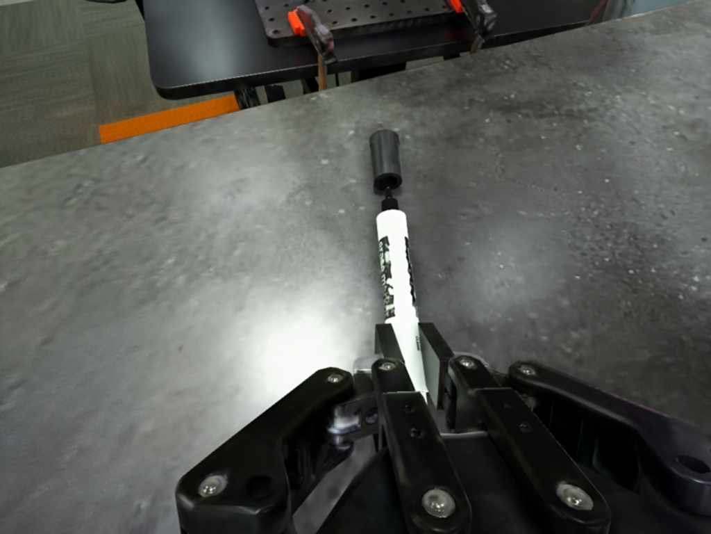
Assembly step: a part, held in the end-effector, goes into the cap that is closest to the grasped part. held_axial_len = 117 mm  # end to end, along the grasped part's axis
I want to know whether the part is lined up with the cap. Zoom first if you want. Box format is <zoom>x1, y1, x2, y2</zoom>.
<zoom>340, 150, 440, 250</zoom>
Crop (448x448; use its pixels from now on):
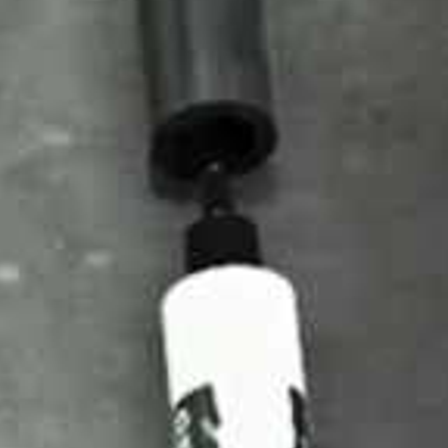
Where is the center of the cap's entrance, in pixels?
(214, 142)
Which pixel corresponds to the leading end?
(213, 165)
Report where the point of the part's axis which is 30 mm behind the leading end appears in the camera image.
(234, 368)
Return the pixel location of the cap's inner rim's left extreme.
(172, 148)
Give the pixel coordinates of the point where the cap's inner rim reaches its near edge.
(211, 115)
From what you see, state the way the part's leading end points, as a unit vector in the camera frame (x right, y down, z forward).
[-0.04, -0.90, 0.43]
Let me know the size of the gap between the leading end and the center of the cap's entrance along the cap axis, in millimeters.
2.2 mm
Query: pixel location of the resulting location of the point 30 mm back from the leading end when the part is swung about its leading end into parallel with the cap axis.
(233, 368)
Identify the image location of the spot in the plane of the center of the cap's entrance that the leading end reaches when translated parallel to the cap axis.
(212, 151)
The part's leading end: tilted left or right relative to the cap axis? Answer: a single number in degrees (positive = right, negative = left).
0
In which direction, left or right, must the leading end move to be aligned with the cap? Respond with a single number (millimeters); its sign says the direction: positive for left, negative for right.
-0.4
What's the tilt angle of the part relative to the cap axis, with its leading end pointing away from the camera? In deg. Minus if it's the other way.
0
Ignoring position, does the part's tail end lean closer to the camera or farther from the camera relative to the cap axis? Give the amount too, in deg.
0 deg
